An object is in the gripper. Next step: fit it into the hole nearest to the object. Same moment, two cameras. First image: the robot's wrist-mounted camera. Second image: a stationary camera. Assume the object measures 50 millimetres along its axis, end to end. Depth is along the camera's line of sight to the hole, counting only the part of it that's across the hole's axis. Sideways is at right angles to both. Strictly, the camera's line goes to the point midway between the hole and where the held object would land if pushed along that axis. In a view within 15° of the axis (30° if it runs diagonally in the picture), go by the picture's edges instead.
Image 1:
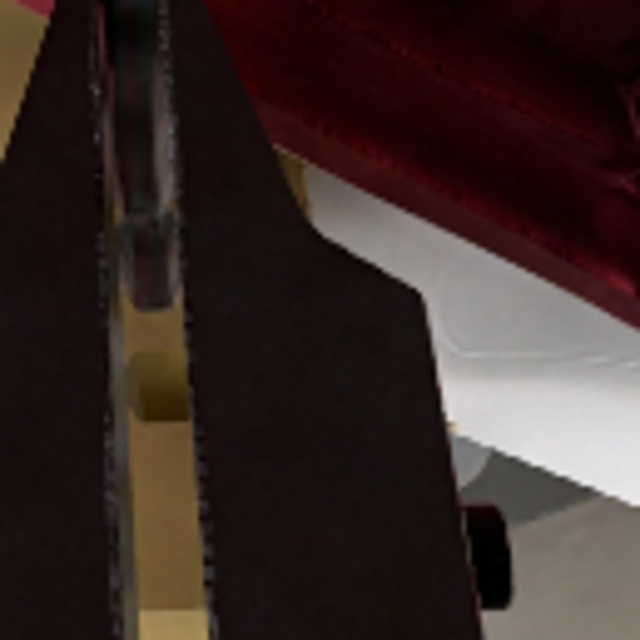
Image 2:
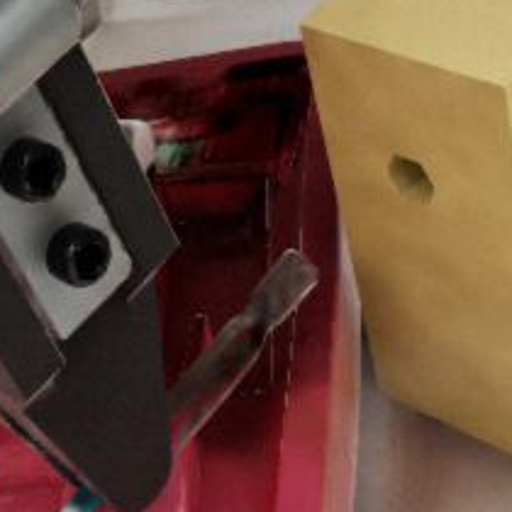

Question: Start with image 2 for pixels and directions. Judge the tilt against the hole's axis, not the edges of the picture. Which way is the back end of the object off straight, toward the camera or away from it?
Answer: Away from the camera, by 11°.
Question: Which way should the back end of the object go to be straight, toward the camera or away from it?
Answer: Toward the camera, by 11°.
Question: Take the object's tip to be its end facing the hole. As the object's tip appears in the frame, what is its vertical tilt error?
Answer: Tip tilted up
